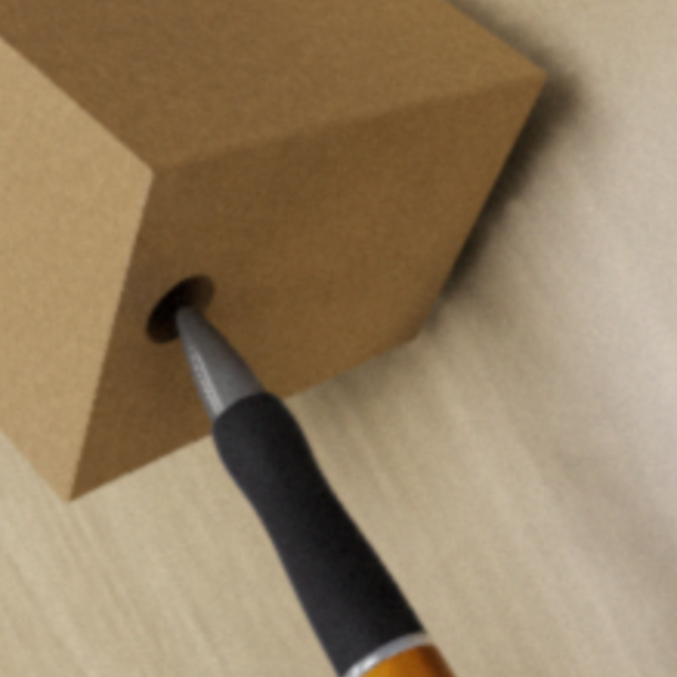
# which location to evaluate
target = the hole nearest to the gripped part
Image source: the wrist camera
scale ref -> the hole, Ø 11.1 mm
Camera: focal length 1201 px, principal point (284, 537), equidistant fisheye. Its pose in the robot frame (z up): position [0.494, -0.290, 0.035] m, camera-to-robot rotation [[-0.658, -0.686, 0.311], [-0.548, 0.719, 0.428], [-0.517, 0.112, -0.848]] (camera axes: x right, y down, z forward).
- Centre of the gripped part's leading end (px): (184, 311)
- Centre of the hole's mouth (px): (180, 309)
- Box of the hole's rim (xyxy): [145, 275, 214, 343]
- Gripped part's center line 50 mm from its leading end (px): (377, 645)
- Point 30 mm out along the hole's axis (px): (342, 468)
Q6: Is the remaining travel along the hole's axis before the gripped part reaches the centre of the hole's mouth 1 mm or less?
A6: Yes
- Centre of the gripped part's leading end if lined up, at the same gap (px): (182, 311)
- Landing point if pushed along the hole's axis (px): (182, 309)
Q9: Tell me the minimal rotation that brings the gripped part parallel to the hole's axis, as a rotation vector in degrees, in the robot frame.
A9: [0, -11, 9]
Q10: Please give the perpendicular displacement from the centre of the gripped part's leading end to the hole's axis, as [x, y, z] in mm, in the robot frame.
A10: [0.0, 0.0, 0.3]
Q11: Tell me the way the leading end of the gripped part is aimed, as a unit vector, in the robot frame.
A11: [0.97, -0.16, -0.19]
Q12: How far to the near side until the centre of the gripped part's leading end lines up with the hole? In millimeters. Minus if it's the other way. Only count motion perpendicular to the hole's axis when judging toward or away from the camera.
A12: 0.2
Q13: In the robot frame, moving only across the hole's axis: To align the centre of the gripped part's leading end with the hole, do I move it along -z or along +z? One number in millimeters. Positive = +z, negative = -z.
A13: 0.3
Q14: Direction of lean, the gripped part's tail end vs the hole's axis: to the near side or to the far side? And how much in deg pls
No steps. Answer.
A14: Near side, 7 degrees
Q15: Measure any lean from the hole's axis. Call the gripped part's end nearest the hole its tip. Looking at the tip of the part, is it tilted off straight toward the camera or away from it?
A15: Away
